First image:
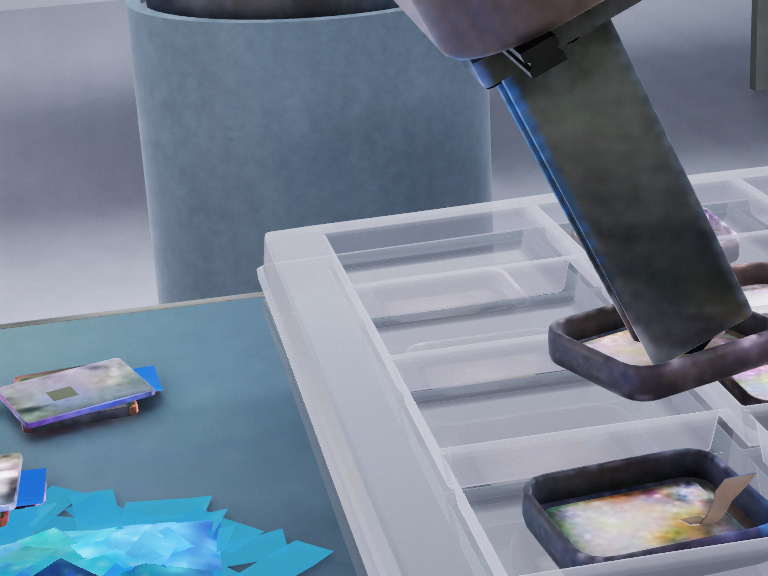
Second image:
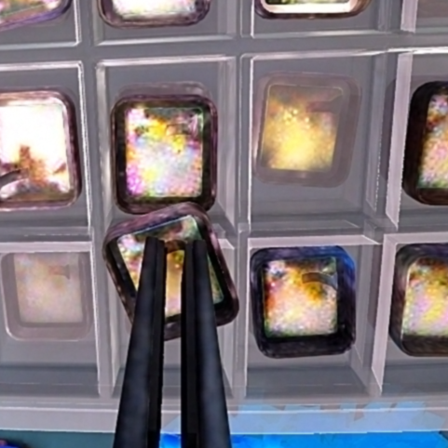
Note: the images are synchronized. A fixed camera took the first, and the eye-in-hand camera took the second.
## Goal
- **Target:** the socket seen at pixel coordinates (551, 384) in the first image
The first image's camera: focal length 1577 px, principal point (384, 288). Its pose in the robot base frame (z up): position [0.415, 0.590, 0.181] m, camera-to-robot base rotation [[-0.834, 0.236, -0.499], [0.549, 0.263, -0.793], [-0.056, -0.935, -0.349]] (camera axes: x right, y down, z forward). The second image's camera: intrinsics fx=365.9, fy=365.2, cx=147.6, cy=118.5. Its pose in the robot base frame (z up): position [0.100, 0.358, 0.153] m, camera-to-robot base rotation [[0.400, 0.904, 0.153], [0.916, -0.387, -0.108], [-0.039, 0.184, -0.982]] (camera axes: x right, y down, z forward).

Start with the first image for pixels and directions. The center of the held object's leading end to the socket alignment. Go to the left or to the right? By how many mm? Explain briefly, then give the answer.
Leading end at (662, 360), socket at (551, 384)
Gap along the axis ≈ 2.4 mm
Pushed straight in, it lands at (662, 369)
Its miss has a component of 111.4 px to the right
Scale that way ≈ 4.21 px/mm
Offset = 111.4 / 4.21 = 26.5 mm
So: Left, 26.5 mm

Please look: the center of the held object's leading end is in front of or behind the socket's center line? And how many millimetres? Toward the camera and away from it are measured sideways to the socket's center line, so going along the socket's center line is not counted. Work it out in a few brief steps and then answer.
The first image: leading end at (662, 360), socket at (551, 384)
The second image: leading end at (170, 265), socket at (171, 326)
Let g be the gap along the axis, d the offset away from the first image's camera, and s the offset to the right in the first image
s ≈ 26.5 mm
In the first image it looks 5.4 mm out along the axis: 0.91 g + 0.41 d - 0.02 s = 5.4
In the second image it looks 0.5 mm across the axis (right is positive): -0.94 d + 0.33 s = 0.5
Solving: g = 2.6 mm, d = 8.8 mm
So: Behind, 8.8 mm

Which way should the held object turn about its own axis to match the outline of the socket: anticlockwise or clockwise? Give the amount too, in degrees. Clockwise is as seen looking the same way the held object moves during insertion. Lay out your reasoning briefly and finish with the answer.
Across its leading end, its midline runs from (586, 383) to (734, 337)
Matched to the socket, that would run from (571, 372) to (751, 347)
So it's rolled about 19° anticlockwise
So: Clockwise, 19 deg

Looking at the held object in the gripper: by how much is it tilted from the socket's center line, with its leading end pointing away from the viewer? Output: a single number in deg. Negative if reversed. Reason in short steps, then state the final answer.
Leading end at (662, 360)
10 mm back along its center line: (661, 321)
If it were straight, that would be at (662, 321)
The difference has a component of 0.3 px away from the viewer
At about 1.57 px/mm, that's 0.3 / 1.57 = 0.2 mm
Its tail end leans asin(0.2 / 10) = 1° that way, so its leading end points toward the viewer
So: -1
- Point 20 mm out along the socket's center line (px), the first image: (549, 306)
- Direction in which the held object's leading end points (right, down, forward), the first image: [0.07, 0.94, 0.33]
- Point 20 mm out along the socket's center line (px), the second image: (172, 369)
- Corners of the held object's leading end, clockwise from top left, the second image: (100, 227), (200, 195), (240, 302), (143, 329)
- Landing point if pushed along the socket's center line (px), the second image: (170, 261)
